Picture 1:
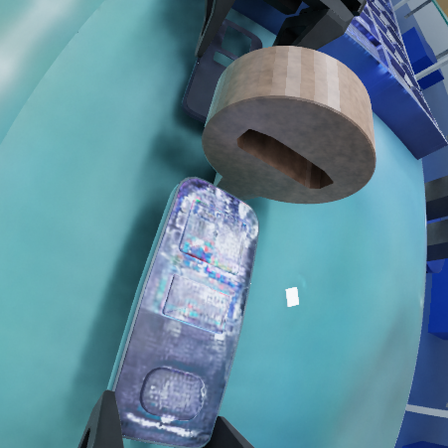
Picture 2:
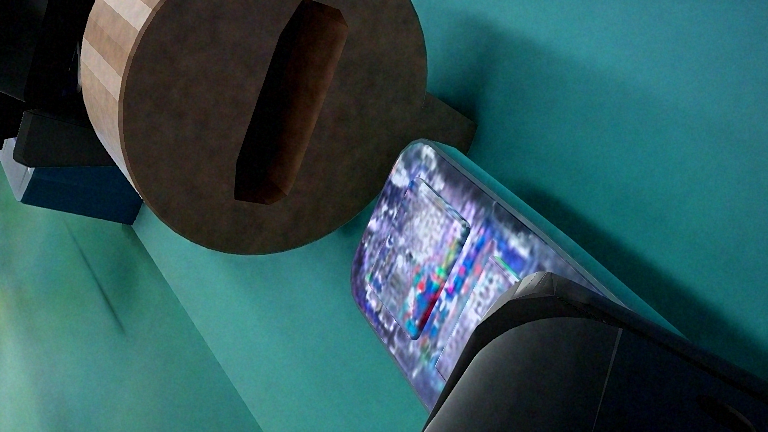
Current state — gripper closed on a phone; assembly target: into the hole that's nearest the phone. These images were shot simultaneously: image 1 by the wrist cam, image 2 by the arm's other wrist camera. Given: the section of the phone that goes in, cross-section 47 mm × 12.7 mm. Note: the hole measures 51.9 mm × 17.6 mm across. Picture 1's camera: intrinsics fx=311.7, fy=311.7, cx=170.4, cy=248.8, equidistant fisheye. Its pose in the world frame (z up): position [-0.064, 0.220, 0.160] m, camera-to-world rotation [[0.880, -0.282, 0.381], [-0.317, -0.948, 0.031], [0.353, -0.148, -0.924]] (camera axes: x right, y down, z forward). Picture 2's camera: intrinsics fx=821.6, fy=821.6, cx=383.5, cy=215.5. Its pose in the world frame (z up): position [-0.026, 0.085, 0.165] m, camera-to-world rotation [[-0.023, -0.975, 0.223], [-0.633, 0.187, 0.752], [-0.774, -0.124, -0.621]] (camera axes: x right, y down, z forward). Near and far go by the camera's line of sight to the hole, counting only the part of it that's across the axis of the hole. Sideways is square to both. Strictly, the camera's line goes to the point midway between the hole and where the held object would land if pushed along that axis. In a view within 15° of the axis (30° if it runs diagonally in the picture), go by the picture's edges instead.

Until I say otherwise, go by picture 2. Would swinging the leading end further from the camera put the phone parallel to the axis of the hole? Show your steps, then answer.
Leading end at (387, 209)
30 mm back along its center line: (441, 269)
If it were straight, that would be at (456, 265)
The difference has a component of 8.1 px nearer to the camera
At about 2.92 px/mm, that's 8.1 / 2.92 = 2.8 mm
Its rear end leans asin(2.8 / 30) = 5° that way, so its leading end points further from the camera
=> no
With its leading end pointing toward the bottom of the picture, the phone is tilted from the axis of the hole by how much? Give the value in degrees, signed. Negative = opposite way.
-5
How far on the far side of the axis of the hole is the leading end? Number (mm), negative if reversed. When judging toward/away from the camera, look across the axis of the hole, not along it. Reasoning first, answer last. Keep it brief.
Picture 2: leading end at (387, 209), hole at (289, 107)
Picture 1: leading end at (220, 193), hole at (287, 161)
Let g be the gap along the axis, d the offset away from picture 2's camera, and s the offset downward in picture 2
s ≈ 4.8 mm
In picture 2 it looks 35.5 mm out along the axis: 0.54 g + 0.84 d - 0.02 s = 35.5
In picture 1 it looks 20.0 mm out along the axis: 0.82 g + 0.3 d - 0.49 s = 20.0
Solving: g = 15.4 mm, d = 32.5 mm
=> 32.5
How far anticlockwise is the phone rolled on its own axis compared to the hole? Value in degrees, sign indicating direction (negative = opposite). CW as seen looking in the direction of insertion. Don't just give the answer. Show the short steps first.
Across its leading end, its midline runs from (362, 267) to (414, 149)
Matched to the hole, that would run from (362, 267) to (414, 149)
So it's rolled about 0°
=> 0
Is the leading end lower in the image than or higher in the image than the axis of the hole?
lower
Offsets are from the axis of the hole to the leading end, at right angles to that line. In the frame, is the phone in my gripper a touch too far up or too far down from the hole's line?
down
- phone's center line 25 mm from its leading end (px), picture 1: (210, 238)
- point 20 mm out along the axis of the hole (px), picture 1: (282, 199)
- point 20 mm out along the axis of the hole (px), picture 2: (327, 136)
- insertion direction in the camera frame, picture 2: [-0.52, -0.43, 0.74]
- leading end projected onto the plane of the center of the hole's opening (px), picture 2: (358, 185)
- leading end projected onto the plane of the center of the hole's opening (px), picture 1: (227, 168)
